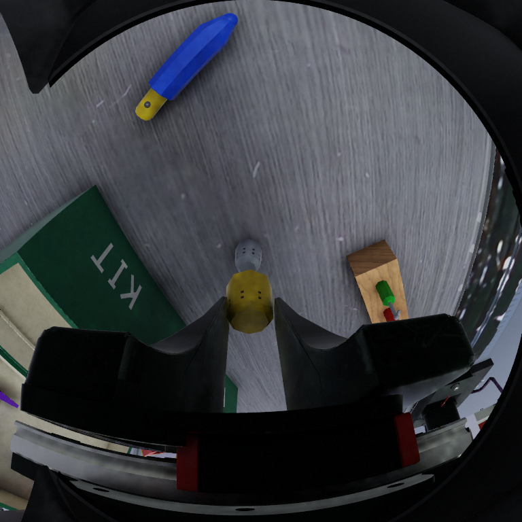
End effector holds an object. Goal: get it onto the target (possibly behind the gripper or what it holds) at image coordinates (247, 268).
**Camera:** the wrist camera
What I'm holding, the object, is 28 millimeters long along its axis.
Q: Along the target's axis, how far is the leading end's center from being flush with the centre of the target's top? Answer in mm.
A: 18.4 mm

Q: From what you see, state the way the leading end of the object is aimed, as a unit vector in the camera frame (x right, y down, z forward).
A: [-0.05, -0.56, 0.83]

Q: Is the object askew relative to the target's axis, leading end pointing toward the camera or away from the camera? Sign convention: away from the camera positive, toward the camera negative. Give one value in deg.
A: 2

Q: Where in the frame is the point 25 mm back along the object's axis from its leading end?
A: (249, 317)

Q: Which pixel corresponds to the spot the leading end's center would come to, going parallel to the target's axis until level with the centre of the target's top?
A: (250, 268)

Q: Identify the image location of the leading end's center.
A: (249, 287)

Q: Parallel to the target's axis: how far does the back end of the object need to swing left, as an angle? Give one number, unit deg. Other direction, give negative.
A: 3
